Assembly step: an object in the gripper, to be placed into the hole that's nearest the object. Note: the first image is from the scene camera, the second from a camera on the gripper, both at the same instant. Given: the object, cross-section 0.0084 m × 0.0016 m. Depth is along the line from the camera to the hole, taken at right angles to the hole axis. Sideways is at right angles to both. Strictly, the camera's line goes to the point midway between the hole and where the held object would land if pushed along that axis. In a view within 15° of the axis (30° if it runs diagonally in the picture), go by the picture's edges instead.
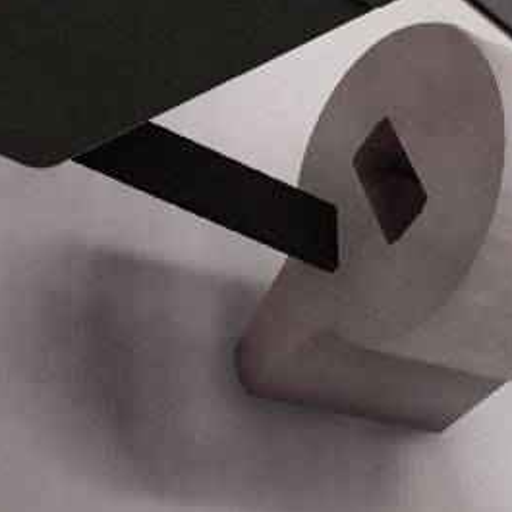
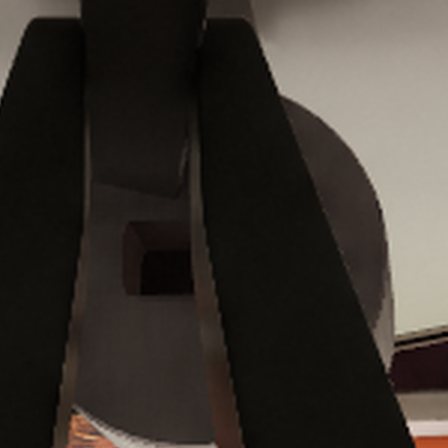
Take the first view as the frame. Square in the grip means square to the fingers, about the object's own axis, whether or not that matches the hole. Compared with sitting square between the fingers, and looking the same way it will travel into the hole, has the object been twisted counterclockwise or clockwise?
clockwise
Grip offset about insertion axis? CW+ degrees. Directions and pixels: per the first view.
+13°
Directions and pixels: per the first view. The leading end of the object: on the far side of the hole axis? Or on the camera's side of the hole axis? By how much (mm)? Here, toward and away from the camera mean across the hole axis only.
camera's side, 0.7 mm
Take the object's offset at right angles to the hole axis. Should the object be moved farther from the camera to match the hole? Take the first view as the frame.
Yes
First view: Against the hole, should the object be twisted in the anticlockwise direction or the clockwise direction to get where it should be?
anticlockwise
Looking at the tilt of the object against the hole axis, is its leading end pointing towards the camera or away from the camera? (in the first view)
towards
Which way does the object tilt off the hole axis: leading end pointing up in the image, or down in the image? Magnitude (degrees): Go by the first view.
down, 8 degrees
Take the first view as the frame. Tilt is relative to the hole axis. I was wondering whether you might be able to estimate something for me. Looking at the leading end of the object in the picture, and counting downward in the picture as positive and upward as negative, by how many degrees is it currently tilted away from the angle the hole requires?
+8°
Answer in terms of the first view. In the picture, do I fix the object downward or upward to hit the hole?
Fix it upward in the picture.
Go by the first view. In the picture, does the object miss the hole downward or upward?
It misses downward in the picture.
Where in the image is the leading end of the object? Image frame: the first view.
(335, 240)
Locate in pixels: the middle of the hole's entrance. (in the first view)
(388, 179)
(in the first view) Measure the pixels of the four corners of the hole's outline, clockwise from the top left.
(385, 113), (430, 201), (390, 249), (350, 159)
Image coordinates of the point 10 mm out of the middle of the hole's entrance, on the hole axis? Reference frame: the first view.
(311, 156)
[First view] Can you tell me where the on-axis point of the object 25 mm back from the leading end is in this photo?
(125, 145)
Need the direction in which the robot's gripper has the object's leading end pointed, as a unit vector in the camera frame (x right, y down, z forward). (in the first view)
[0.86, 0.41, 0.30]
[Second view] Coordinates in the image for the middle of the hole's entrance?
(196, 256)
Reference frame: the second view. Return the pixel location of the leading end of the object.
(135, 183)
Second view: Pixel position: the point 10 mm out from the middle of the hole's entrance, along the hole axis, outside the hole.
(182, 227)
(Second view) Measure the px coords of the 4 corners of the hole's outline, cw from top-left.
(123, 221), (271, 216), (272, 292), (121, 296)
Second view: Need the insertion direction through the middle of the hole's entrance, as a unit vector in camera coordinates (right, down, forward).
[0.10, 0.34, 0.93]
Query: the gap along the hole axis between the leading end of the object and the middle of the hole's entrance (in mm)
4.9 mm
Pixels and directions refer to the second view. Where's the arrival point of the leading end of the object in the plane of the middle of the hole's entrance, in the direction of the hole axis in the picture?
(143, 198)
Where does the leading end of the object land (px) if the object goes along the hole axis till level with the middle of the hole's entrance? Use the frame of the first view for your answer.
(372, 250)
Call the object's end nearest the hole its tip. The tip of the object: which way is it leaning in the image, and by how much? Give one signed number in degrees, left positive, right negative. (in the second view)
7°
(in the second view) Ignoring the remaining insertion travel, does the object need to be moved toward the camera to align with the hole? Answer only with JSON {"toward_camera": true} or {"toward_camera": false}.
{"toward_camera": true}
